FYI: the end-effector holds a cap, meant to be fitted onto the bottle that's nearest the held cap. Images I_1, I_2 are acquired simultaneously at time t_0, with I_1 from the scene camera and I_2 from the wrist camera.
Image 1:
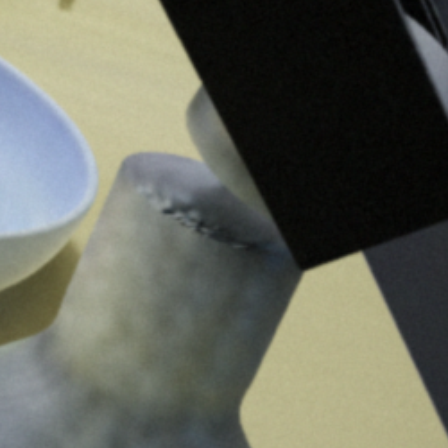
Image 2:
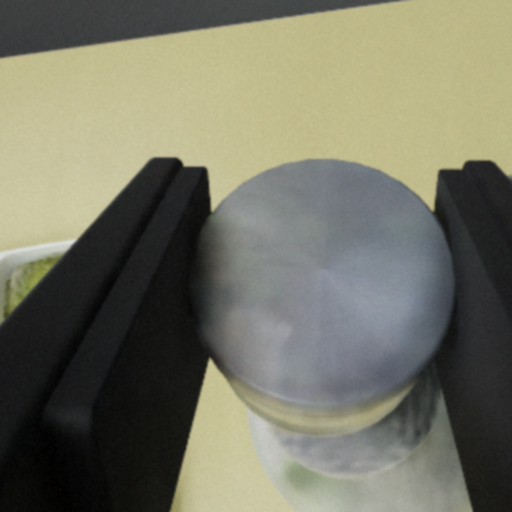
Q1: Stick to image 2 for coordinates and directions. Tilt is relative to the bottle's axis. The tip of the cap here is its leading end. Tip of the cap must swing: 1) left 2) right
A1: 2
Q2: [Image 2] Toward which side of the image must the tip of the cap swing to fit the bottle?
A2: Right
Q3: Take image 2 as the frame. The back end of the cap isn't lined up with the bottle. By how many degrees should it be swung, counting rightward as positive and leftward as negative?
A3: -10°
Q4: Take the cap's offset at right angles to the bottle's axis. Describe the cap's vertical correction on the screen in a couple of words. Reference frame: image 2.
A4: Move it down
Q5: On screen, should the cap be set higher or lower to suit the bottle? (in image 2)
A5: lower
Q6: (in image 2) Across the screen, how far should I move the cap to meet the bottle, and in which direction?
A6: 3 mm to the right
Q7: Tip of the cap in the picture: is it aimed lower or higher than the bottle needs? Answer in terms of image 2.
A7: lower
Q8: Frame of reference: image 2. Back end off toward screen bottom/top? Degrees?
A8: Toward screen top, 7°
